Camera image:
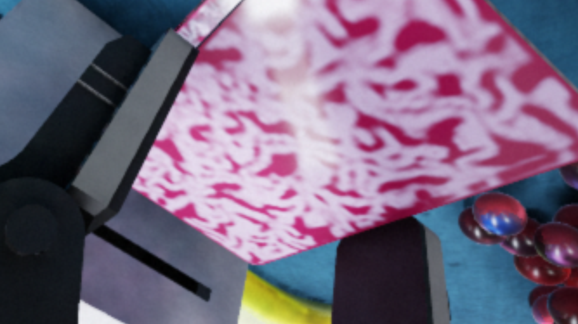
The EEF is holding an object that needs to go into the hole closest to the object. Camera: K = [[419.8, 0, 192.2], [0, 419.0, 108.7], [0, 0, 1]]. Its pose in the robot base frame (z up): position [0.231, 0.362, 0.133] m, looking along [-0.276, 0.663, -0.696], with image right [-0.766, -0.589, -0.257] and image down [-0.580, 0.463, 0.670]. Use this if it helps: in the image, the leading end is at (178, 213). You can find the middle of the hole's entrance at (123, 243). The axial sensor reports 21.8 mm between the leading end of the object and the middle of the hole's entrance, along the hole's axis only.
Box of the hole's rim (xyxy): [35, 187, 199, 294]
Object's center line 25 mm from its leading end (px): (231, 182)
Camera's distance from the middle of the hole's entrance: 13.7 cm
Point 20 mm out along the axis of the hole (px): (158, 225)
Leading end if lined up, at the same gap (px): (161, 224)
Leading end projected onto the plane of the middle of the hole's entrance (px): (139, 233)
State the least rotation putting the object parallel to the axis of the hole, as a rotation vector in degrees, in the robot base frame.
[2, 0, -3]
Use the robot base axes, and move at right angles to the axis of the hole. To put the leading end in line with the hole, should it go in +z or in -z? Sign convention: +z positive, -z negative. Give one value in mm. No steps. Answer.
5.7
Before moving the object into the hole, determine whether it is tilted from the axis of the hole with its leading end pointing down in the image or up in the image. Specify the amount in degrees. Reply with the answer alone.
Down, 1°
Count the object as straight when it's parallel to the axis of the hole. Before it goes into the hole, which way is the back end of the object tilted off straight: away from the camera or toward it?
The back end is tilted 3° toward the camera.
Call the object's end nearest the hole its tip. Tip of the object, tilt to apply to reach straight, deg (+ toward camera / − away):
3°
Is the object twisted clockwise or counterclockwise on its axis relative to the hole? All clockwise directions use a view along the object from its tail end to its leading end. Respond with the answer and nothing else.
Clockwise
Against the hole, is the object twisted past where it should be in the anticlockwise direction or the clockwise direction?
clockwise
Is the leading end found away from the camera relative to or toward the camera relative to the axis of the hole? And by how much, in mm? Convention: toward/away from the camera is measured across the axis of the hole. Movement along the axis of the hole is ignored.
Away, 6.9 mm
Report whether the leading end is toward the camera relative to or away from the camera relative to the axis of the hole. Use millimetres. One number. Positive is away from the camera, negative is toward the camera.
6.9
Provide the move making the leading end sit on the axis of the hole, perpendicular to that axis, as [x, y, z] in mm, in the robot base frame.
[3.9, 0.0, 5.7]
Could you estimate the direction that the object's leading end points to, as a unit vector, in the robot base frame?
[-0.05, 1.00, -0.03]
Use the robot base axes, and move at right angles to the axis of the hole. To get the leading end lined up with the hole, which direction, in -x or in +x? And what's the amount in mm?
+x, 3.9 mm
